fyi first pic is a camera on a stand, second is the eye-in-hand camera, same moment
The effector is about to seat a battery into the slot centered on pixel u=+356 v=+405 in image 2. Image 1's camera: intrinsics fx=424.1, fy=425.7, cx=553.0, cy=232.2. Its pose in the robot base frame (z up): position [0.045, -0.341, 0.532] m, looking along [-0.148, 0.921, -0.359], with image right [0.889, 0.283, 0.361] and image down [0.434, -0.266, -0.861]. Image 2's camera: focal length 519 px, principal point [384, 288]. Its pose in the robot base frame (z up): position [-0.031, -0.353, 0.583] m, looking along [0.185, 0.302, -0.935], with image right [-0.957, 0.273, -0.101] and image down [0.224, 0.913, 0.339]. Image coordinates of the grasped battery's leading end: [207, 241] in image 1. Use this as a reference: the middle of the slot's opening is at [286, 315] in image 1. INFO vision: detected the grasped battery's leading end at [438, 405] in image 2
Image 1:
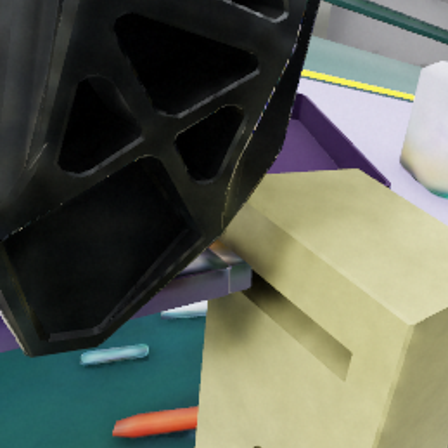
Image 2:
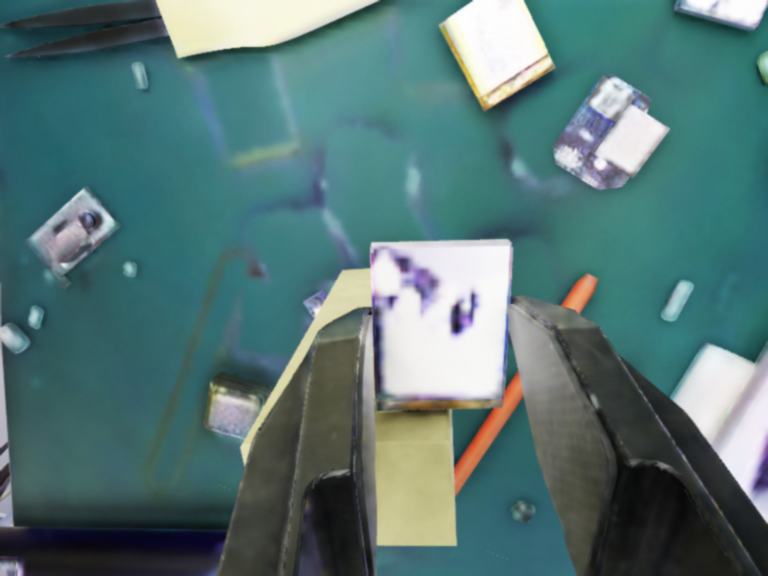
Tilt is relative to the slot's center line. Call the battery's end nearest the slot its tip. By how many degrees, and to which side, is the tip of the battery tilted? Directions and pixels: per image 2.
4° to the left
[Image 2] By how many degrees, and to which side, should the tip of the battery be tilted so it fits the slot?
4° to the right
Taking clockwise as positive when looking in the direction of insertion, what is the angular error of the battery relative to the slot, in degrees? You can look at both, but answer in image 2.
-7°
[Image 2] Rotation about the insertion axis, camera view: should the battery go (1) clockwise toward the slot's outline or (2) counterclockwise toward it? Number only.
1
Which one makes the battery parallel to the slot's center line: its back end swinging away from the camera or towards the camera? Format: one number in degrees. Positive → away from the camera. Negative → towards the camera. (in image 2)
-1
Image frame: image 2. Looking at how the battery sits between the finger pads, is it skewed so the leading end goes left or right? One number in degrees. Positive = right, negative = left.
-1
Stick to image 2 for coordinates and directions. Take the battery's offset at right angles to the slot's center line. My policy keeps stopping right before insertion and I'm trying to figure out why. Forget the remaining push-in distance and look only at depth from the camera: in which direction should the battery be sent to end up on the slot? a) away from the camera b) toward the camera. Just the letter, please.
a
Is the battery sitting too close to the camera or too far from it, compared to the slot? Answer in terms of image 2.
Too close
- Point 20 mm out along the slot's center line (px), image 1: [115, 376]
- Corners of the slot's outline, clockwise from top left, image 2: [298, 400], [420, 396], [419, 411], [291, 414]
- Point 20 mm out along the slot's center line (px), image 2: [345, 325]
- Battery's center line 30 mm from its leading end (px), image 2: [440, 272]
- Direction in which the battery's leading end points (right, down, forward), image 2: [0.02, 0.95, 0.32]
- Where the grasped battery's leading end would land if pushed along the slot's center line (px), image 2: [438, 411]
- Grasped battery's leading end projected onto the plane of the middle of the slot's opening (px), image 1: [219, 239]
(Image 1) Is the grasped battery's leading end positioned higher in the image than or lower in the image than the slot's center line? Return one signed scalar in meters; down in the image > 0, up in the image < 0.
-0.015
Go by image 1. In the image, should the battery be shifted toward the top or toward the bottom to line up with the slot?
Toward the bottom
